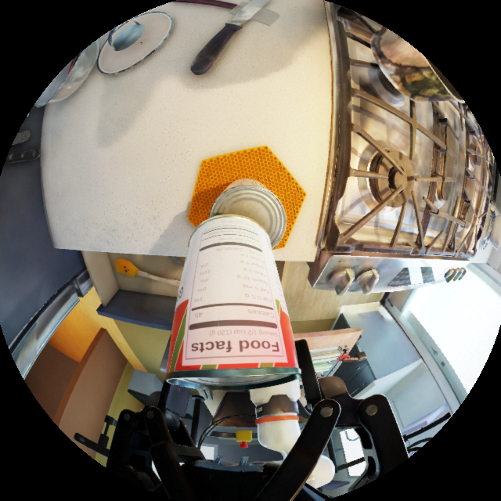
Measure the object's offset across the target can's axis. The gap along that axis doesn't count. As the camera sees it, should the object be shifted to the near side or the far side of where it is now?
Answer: the near side

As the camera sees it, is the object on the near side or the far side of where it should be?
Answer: the far side

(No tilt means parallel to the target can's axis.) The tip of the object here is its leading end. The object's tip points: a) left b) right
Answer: a

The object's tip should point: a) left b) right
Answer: b

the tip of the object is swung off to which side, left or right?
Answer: left

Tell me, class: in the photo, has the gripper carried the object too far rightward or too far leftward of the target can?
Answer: It has carried it too far leftward.

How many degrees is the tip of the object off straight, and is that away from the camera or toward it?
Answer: 15°, toward the camera

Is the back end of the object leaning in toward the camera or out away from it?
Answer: away

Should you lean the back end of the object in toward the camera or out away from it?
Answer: toward
